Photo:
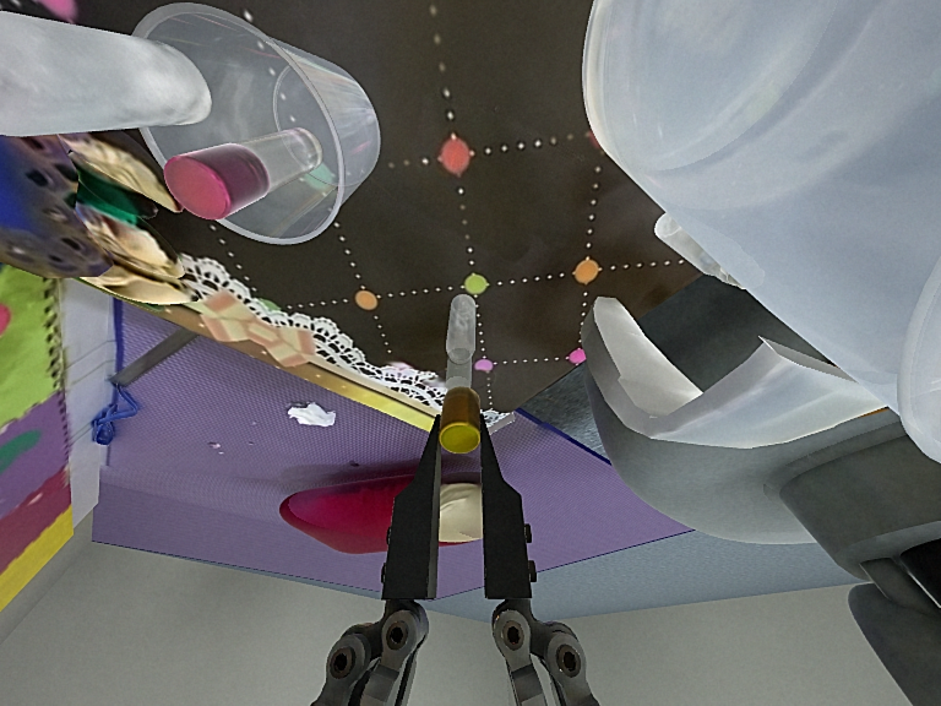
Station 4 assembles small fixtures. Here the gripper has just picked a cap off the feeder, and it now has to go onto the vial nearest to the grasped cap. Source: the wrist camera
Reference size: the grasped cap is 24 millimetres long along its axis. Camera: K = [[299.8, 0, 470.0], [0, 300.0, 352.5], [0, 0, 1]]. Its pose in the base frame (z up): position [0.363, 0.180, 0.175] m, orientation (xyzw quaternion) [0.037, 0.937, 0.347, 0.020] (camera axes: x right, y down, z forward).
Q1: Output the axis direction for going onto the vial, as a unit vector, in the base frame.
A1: [0.00, 0.00, -1.00]
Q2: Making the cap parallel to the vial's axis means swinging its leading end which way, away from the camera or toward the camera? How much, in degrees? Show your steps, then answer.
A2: Leading end at (461, 401)
20 mm back along its center line: (460, 432)
If it were straight, that would be at (459, 439)
The difference has a component of 5.8 px toward the camera
At about 1.43 px/mm, that's 5.8 / 1.43 = 4.1 mm
Its back end leans asin(4.1 / 20) = 12° that way, so its leading end points away from the camera
So: Toward, 12 deg
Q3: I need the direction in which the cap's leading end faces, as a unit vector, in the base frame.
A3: [0.03, 0.20, -0.98]
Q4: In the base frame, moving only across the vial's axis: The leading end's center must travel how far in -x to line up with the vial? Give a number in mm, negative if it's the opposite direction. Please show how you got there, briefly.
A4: Move right ≈ -2.0 mm, along [-0.99, 0.14, 0.00]
Move away from the camera ≈ 0.4 mm, along [0.14, 0.99, 0.00]
x: -2.0 × -0.99 + 0.4 × 0.14 = 2.0 mm
So: -2.0
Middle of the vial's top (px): (458, 385)
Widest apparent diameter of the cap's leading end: 37 px
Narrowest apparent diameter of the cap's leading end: 29 px
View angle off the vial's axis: 47 deg
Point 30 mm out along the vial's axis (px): (454, 439)
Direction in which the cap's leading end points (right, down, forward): [0.00, -0.49, 0.87]
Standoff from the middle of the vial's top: 10.3 mm
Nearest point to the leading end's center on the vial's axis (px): (457, 401)
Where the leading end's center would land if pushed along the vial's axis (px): (462, 384)
